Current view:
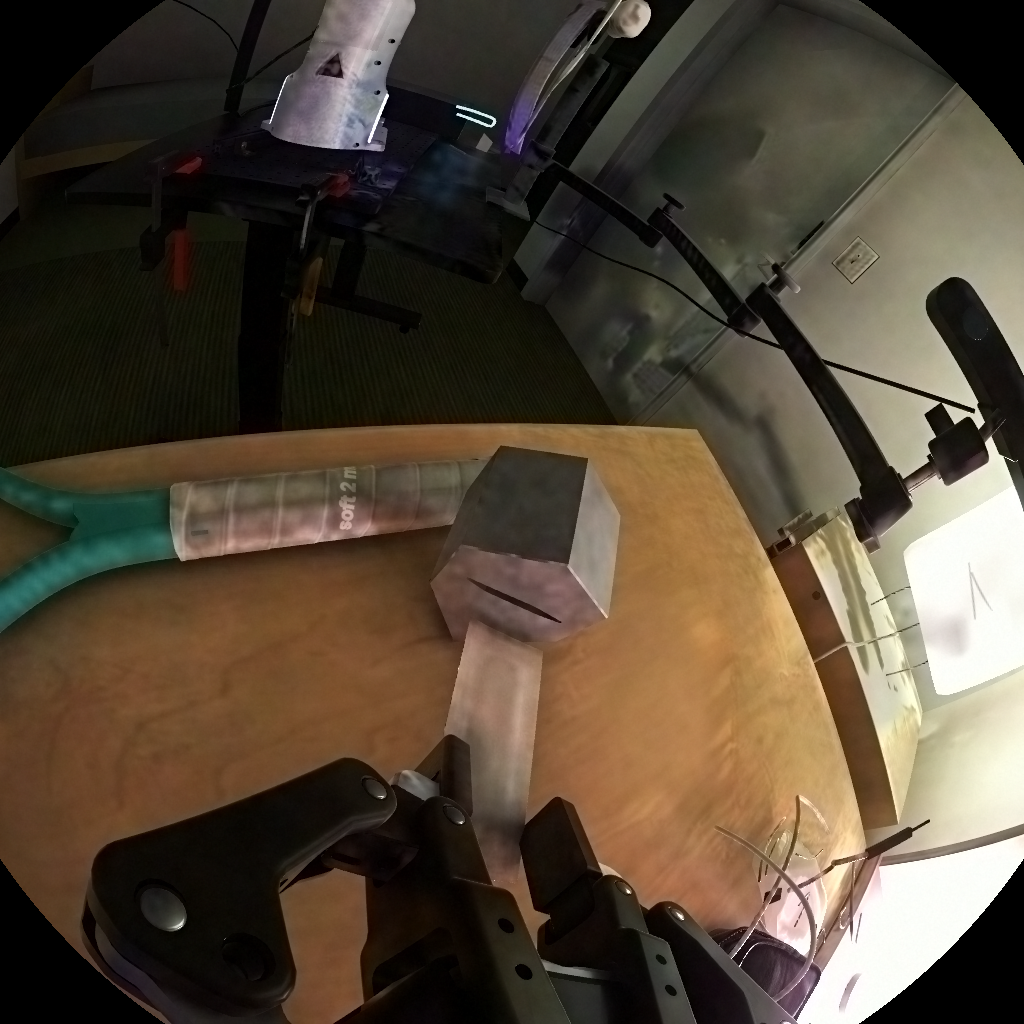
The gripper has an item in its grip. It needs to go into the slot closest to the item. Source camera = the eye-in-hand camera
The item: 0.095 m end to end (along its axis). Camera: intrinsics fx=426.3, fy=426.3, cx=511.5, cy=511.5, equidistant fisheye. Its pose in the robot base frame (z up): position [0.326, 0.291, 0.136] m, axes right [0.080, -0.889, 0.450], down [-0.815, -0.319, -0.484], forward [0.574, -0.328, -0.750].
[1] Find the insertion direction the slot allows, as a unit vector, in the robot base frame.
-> [0.98, -0.18, 0.00]
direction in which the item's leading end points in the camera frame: [0.12, -0.62, 0.78]
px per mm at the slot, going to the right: 2.8
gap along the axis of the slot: 2.5 mm
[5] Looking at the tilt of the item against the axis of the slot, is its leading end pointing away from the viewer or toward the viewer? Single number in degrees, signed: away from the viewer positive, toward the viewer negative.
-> +12
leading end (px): x=507, y=635
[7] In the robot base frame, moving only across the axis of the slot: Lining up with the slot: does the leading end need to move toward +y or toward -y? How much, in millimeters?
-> 9.7 mm +y
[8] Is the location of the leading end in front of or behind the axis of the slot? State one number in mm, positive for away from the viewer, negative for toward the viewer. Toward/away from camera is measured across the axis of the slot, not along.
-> +26.2
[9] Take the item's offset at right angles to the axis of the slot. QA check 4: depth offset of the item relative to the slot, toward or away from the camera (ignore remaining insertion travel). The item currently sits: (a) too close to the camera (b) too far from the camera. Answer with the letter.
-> b
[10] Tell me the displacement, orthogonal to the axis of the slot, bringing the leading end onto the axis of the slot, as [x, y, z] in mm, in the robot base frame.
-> [1.8, 9.7, 24.2]
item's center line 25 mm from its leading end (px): x=499, y=688
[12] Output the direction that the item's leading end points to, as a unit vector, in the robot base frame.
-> [0.96, -0.17, -0.23]
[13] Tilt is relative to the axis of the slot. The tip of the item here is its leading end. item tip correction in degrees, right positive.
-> 5
